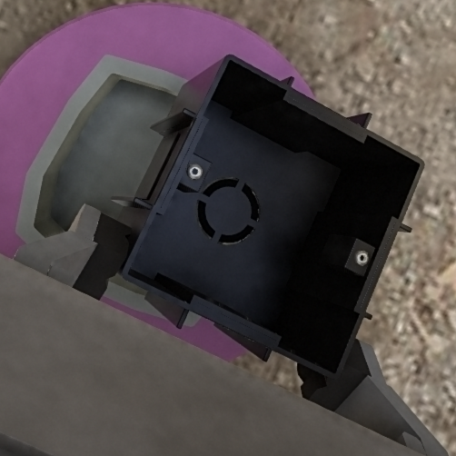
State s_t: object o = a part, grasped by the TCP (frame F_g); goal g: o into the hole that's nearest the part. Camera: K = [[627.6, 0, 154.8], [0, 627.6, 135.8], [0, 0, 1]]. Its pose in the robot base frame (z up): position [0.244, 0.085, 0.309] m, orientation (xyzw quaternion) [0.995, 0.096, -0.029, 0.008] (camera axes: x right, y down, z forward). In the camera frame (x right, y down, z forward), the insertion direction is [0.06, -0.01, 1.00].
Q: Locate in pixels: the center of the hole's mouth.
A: (149, 190)

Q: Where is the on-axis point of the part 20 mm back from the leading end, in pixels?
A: (248, 212)

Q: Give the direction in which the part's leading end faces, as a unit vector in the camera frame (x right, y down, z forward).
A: [-0.20, 0.09, 0.98]

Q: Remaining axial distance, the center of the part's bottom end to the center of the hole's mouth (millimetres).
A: Unclear from nearly end-on: roughly 5 to 29 mm. A look from the side would settle it.

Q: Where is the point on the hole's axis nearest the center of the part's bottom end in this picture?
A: (144, 196)

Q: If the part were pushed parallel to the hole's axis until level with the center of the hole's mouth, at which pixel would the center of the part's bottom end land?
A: (223, 202)

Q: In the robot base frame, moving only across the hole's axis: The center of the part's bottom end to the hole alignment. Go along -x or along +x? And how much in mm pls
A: 27.9 mm -x

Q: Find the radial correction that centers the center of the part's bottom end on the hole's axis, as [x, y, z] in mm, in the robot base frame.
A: [-27.9, -0.9, 0.0]

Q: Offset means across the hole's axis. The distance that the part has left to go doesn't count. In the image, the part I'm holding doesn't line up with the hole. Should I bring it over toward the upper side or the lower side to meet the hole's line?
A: upper

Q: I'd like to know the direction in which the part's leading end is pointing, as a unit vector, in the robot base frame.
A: [-0.24, -0.14, -0.96]

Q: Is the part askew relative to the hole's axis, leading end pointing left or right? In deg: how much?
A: 15° left

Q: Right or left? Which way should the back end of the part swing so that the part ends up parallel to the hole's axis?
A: left

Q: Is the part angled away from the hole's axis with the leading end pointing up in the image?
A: no

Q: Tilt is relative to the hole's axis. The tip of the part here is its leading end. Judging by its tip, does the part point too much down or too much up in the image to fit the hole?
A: down
